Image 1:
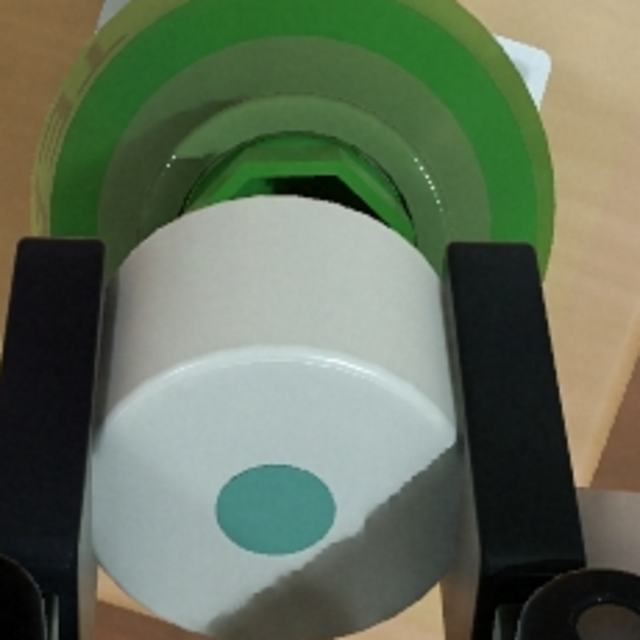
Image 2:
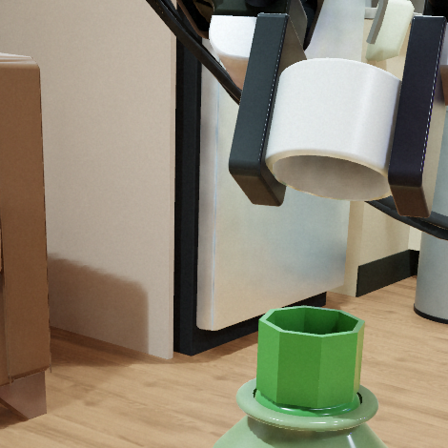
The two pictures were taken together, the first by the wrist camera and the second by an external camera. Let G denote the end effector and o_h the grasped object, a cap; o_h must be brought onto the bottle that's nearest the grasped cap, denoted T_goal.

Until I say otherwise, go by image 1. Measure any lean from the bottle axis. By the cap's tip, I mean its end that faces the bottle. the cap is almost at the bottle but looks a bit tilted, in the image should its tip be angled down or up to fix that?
its tip should be angled down.
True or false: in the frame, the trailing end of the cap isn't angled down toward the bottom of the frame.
False
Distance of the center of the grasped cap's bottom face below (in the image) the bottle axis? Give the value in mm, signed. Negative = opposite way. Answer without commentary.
0.4
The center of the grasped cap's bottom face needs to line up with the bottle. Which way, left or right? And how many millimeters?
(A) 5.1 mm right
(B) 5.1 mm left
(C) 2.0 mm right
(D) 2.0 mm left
C
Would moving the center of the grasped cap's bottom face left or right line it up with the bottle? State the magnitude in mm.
Right, 2.0 mm
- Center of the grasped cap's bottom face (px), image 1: [274, 342]
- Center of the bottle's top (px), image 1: [296, 279]
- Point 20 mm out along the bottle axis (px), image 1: [298, 313]
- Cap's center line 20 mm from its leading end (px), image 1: [275, 504]
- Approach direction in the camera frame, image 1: [0.04, -0.16, 0.99]
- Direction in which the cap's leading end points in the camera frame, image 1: [0.03, -0.59, 0.80]
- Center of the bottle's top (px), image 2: [312, 320]
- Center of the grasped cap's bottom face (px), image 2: [331, 178]
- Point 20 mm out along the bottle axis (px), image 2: [318, 234]
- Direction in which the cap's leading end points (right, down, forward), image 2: [-0.16, 0.98, -0.12]
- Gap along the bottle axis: 32.4 mm
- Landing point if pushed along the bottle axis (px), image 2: [321, 321]
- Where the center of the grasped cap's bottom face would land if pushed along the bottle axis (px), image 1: [275, 282]
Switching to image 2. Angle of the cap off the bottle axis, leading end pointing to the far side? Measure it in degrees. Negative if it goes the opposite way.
-27
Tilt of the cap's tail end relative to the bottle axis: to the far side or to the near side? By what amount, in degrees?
Far side, 27 degrees
